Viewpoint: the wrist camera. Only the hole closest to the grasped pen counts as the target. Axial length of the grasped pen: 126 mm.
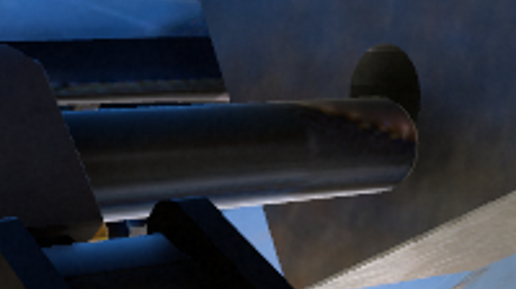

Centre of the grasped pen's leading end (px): [390, 143]
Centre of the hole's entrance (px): [383, 94]
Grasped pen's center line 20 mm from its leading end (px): [260, 150]
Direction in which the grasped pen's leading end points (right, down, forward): [0.84, 0.03, 0.55]
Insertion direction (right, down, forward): [0.84, 0.02, 0.55]
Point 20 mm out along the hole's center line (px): [256, 98]
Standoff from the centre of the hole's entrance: 2.4 mm
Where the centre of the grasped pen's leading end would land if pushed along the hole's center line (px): [404, 142]
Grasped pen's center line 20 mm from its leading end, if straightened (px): [260, 152]
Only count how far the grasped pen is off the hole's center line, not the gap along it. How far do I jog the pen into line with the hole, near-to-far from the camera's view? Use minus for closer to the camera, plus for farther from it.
+2.9 mm
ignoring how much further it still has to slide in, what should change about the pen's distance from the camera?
make it farther
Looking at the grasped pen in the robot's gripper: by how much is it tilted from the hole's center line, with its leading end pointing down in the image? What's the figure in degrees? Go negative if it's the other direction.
1
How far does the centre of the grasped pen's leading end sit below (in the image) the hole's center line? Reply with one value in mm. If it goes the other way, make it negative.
5.9
